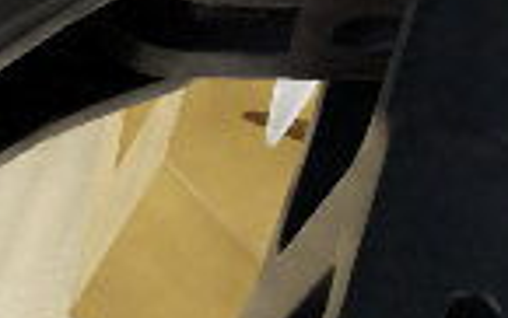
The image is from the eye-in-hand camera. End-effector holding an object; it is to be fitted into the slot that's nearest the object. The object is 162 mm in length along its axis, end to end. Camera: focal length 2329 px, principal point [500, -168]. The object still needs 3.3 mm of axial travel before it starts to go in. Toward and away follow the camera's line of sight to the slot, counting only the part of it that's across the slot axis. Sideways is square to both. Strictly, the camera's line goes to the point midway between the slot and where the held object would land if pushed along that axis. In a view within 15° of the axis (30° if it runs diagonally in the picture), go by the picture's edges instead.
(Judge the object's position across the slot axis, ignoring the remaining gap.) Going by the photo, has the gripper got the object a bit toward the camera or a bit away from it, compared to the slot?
A bit toward the camera, 5 mm.
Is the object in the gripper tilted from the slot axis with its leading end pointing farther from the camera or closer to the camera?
farther
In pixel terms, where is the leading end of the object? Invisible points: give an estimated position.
[340, 164]
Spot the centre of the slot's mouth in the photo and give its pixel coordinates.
[336, 142]
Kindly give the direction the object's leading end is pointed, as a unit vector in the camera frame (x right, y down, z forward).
[-0.30, 0.49, 0.82]
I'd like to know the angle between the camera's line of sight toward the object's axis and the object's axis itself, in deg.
26°
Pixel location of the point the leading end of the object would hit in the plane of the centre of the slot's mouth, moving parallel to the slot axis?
[330, 179]
